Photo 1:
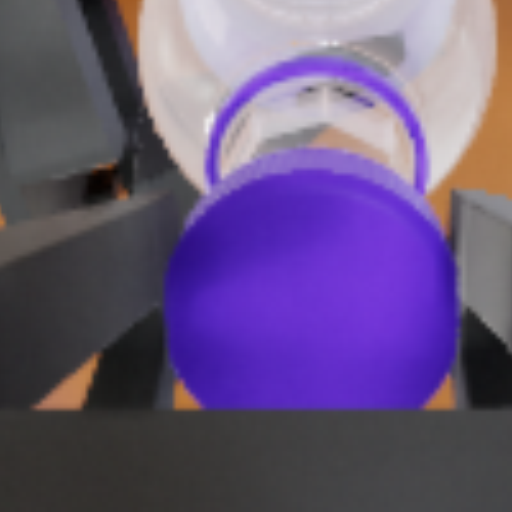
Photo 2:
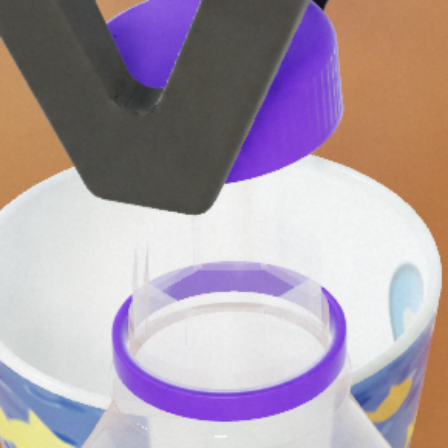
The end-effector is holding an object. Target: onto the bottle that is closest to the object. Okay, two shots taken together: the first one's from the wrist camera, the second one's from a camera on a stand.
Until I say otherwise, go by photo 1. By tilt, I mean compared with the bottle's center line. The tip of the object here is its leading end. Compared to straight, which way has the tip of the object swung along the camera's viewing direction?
Away from the camera
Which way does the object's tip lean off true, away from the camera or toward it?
Away
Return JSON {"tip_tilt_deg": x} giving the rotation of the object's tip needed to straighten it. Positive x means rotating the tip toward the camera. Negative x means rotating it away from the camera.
{"tip_tilt_deg": 7}
